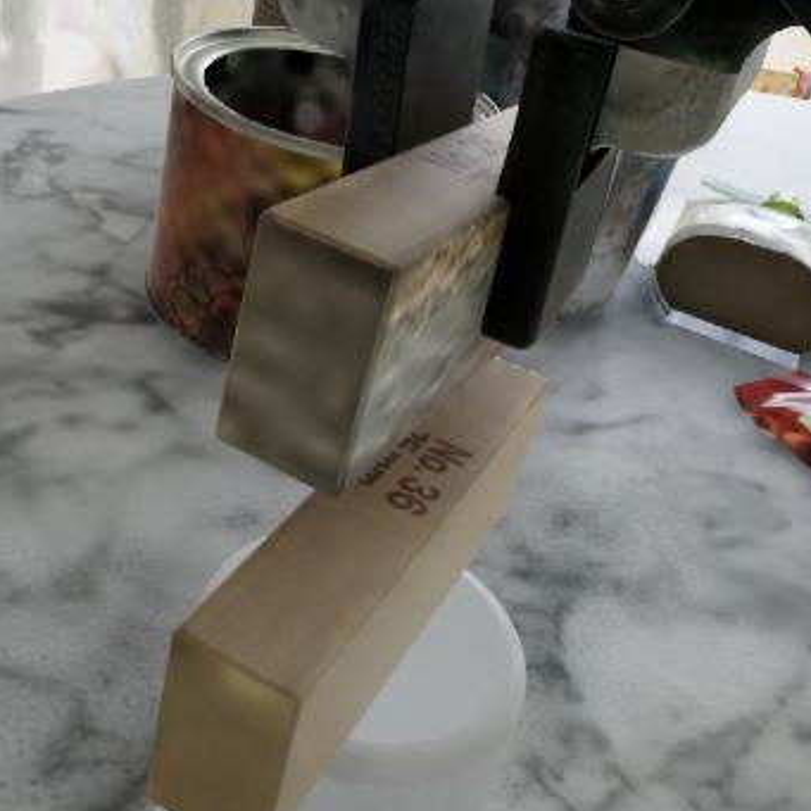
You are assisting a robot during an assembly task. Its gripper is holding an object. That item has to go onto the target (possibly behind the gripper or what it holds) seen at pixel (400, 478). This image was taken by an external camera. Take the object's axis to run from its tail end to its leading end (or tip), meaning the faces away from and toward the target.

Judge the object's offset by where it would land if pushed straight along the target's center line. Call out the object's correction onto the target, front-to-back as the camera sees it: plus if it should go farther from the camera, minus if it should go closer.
-11 mm
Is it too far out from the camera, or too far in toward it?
Too far out from the camera, 11 mm.
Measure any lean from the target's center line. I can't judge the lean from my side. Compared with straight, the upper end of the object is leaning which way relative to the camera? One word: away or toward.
away
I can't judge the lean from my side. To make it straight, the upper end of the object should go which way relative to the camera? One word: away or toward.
toward
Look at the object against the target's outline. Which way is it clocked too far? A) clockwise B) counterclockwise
A
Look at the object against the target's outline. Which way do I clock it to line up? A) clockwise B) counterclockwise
B
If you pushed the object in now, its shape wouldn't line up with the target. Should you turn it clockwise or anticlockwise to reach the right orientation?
Turn it anticlockwise.
